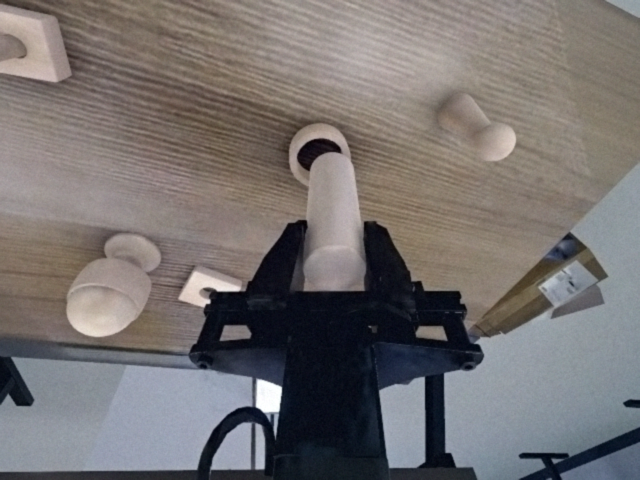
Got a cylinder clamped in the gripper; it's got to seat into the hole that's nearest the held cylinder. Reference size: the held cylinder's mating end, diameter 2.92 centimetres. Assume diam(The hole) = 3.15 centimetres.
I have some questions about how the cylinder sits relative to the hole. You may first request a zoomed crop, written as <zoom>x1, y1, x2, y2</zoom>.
<zoom>250, 120, 440, 310</zoom>
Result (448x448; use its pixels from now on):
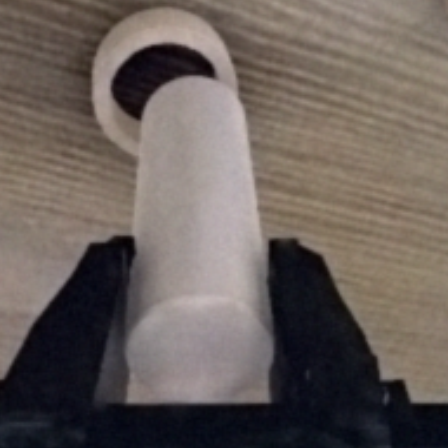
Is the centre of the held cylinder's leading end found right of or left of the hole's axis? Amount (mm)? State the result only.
right, 6 mm
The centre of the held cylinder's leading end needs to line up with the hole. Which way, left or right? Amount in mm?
left, 6 mm
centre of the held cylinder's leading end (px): [193, 123]
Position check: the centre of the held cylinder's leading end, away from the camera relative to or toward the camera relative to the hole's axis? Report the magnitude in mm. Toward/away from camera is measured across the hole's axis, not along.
away, 8 mm
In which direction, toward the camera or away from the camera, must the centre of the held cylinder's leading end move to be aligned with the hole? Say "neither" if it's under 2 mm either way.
toward
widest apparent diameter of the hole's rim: 113 px
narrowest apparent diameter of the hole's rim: 103 px
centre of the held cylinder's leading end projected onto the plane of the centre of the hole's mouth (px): [191, 117]
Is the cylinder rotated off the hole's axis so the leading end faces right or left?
right
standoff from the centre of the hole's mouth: 4 mm
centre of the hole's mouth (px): [165, 98]
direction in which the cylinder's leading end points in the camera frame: [0.02, -0.66, 0.76]
